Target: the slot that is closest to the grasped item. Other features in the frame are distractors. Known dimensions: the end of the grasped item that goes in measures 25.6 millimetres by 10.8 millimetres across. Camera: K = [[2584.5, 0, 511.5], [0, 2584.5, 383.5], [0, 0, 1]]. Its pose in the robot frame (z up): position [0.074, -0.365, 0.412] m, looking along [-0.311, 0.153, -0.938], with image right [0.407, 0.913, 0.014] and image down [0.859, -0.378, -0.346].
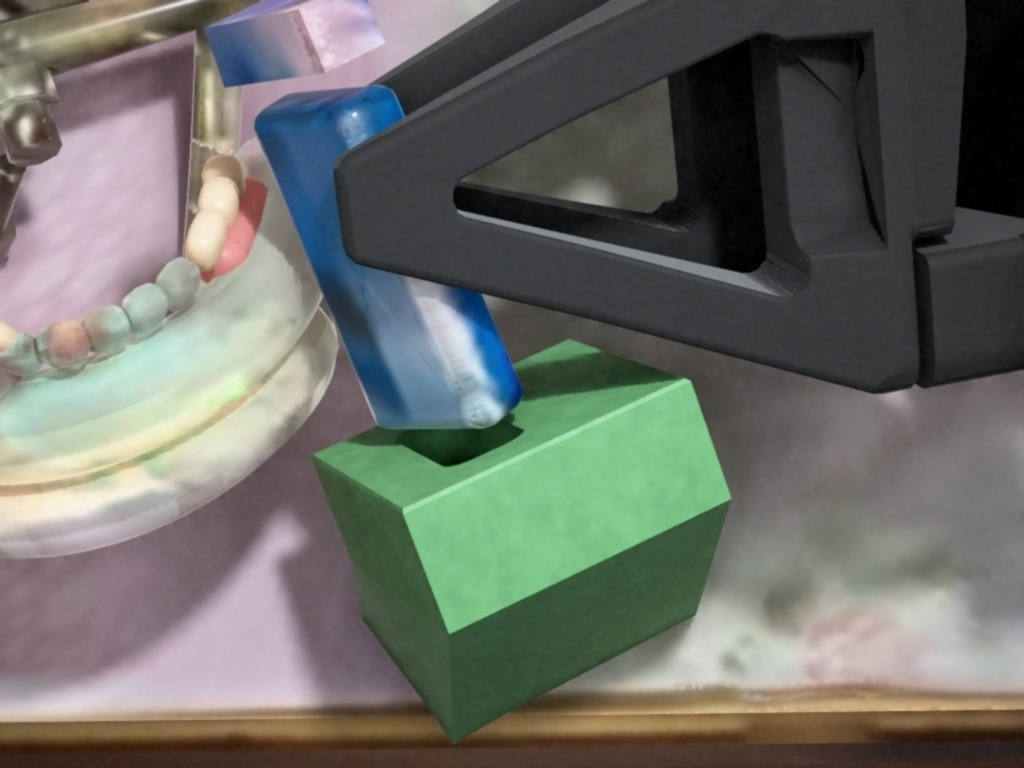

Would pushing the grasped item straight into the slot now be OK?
Not yet. Roll the grasped item 24° clockwise, as seen from its back end. Then push it straight in.
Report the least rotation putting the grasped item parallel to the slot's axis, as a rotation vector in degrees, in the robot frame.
[-1, -1, -1]
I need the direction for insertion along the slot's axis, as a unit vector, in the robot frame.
[0.83, 0.00, -0.55]
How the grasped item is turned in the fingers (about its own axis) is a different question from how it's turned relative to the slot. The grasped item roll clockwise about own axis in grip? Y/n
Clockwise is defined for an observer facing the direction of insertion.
no
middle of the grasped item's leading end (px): (452, 421)
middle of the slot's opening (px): (457, 435)
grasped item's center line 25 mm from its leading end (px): (389, 264)
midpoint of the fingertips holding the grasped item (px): (321, 193)
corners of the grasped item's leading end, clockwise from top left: (377, 437), (420, 408), (531, 404), (488, 433)
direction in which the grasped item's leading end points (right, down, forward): [0.35, 0.89, 0.28]
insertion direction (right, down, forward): [0.33, 0.91, 0.26]
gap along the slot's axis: 2.2 mm
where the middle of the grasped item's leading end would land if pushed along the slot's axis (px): (457, 435)
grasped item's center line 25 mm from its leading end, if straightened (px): (393, 262)
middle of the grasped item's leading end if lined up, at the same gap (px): (452, 421)
